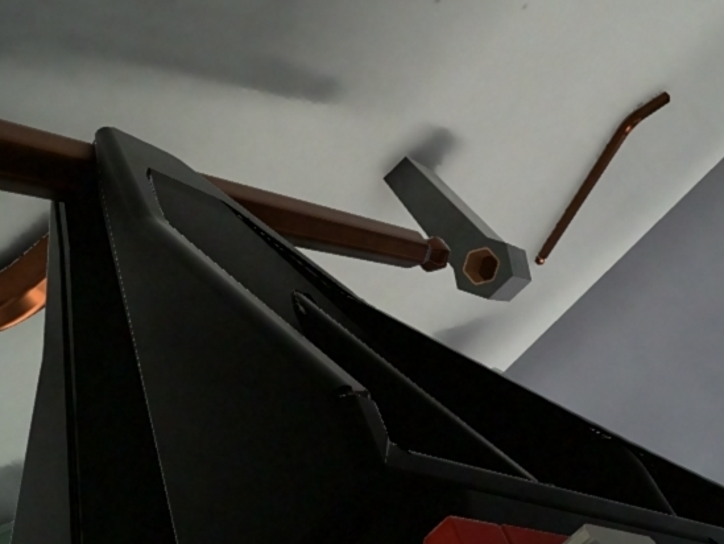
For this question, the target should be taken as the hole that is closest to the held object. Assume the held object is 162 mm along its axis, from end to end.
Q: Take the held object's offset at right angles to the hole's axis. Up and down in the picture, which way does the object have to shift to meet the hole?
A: Up
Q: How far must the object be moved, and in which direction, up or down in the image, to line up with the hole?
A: 1.1 mm up
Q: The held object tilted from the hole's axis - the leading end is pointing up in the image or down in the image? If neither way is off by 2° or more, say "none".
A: Down
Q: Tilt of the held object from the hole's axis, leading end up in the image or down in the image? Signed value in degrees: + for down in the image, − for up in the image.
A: +2.9
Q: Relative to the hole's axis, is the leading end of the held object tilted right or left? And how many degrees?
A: 12.5° right
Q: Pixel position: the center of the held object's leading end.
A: [440, 256]
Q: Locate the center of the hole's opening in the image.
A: [481, 266]
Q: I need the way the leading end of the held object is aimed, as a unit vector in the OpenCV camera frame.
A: [0.48, 0.13, 0.87]
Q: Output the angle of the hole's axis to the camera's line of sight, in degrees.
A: 15.4
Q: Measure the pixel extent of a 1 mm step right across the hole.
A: 3.2
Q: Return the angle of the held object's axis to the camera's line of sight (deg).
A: 31.1
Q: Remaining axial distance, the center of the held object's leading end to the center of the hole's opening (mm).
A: 49.7 mm
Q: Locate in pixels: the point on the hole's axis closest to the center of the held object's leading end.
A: [428, 252]
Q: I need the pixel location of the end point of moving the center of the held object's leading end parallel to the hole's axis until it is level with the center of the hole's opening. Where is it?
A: [491, 269]
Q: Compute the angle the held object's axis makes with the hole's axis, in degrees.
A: 12.9
